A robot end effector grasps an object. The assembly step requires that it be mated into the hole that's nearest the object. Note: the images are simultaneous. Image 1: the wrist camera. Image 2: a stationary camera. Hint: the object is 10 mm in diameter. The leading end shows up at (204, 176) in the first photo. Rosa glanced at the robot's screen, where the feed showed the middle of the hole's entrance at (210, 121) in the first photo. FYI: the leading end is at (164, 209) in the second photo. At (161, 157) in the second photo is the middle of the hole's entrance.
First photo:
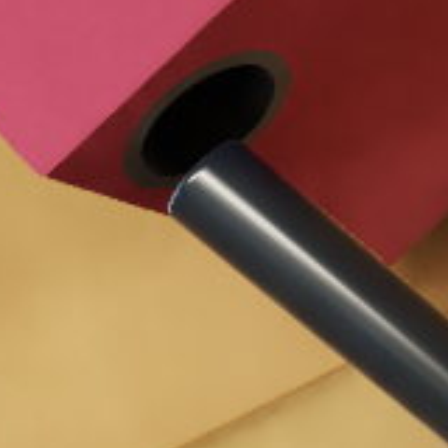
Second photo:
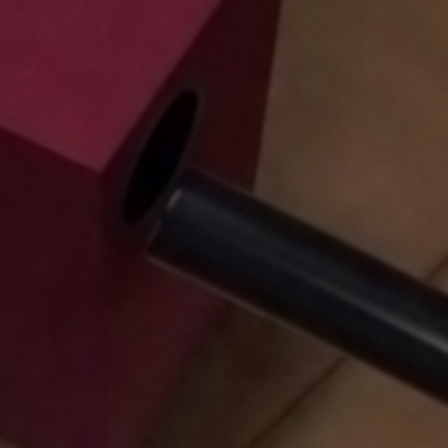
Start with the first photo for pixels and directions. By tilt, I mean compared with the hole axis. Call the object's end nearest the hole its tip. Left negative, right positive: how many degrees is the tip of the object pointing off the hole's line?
-7.3°
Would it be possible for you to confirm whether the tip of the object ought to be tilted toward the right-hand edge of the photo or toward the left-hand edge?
It ought to be tilted toward the right-hand edge.
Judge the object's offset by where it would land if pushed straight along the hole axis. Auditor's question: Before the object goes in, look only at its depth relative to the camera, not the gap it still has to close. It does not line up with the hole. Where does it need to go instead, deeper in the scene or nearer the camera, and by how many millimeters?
Nearer the camera, 2.2 mm
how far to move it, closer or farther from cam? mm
closer, 2.2 mm
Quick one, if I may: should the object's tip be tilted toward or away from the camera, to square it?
Away
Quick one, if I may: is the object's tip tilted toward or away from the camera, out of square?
Toward
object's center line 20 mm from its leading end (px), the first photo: (375, 320)
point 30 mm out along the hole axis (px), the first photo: (432, 358)
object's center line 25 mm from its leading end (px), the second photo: (398, 324)
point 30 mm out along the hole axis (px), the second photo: (443, 295)
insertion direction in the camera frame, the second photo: [-0.87, -0.47, 0.14]
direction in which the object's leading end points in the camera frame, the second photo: [-0.90, -0.43, -0.05]
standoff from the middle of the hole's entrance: 0.0027 m
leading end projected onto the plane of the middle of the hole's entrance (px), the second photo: (139, 197)
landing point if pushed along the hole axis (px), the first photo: (183, 155)
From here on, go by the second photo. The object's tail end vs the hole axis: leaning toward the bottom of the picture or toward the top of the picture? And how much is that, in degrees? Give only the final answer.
down, 0.1°
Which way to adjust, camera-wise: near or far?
Far.
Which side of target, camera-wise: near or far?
Near.
